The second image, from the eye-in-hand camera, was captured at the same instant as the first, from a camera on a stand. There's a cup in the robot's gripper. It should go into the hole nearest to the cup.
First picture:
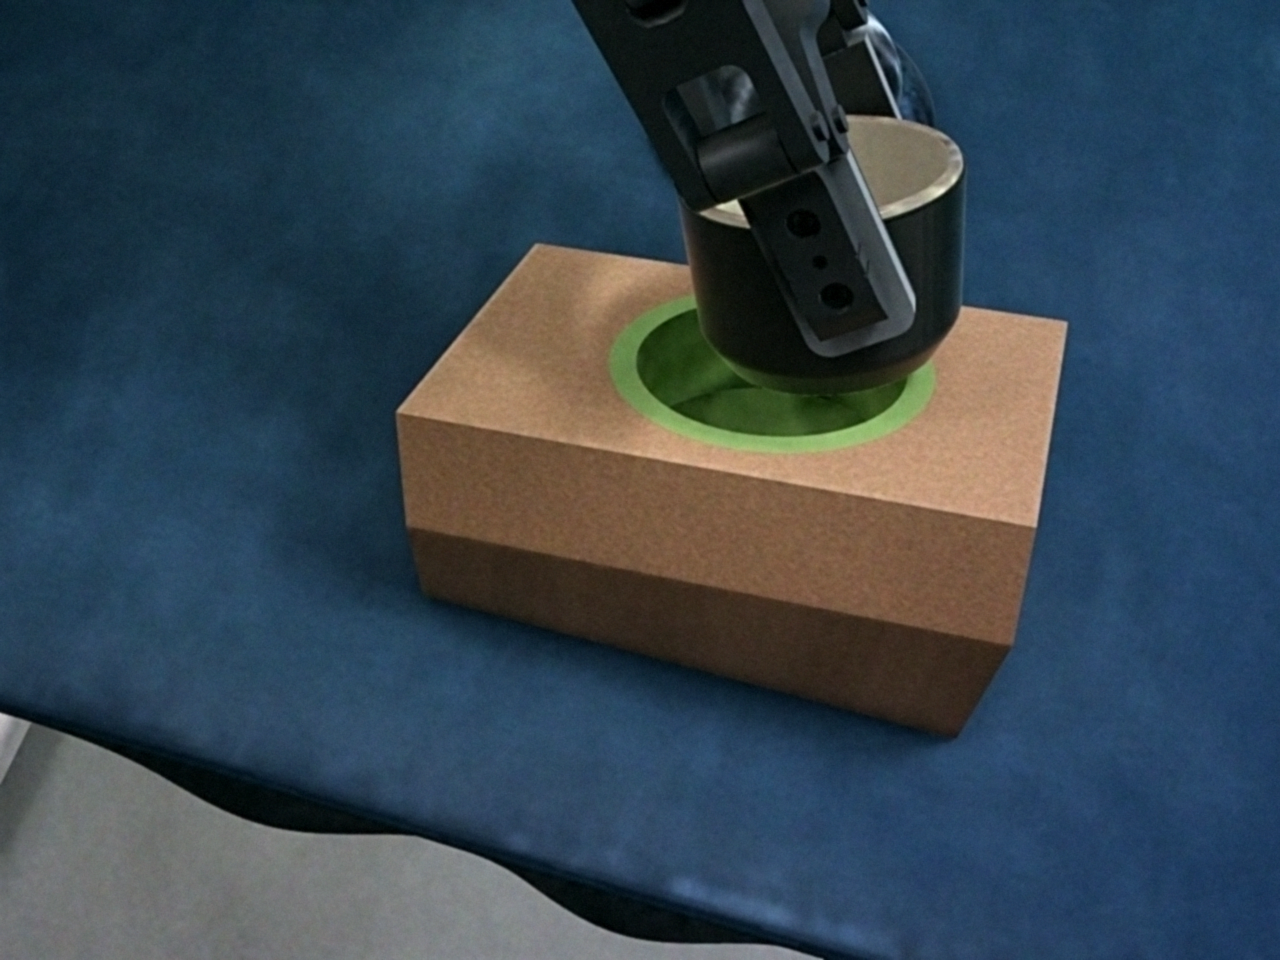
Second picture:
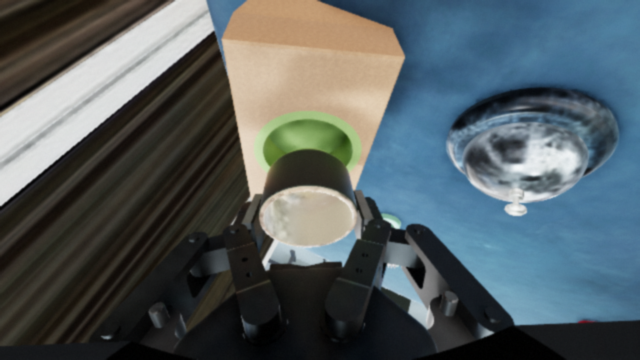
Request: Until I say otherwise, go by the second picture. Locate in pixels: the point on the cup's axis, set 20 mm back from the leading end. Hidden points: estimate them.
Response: (308, 194)
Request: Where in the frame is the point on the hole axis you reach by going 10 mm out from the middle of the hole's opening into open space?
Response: (308, 165)
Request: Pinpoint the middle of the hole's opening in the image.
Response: (308, 154)
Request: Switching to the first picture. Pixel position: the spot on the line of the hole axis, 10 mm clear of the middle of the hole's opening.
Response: (773, 324)
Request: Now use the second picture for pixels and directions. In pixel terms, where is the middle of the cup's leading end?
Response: (308, 174)
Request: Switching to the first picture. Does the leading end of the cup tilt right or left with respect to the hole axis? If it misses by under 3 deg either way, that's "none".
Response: Right
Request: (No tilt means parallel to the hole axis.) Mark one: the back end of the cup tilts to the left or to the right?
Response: left
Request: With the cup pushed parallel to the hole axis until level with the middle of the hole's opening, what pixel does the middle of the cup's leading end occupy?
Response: (828, 369)
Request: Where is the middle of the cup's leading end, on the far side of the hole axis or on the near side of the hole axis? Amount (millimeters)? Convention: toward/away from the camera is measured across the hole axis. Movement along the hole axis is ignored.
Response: 1.0 mm to the near side
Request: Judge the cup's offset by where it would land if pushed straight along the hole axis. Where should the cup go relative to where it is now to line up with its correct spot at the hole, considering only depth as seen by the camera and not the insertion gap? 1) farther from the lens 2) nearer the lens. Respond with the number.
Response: 1
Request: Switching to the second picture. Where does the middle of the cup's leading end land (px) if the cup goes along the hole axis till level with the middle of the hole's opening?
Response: (308, 166)
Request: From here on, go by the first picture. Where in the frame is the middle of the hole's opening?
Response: (771, 363)
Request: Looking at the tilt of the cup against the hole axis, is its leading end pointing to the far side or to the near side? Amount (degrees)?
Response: 1 deg to the near side
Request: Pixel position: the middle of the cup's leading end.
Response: (831, 342)
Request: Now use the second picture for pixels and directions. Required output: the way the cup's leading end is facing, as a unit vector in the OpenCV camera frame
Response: [-0.03, -0.70, 0.71]
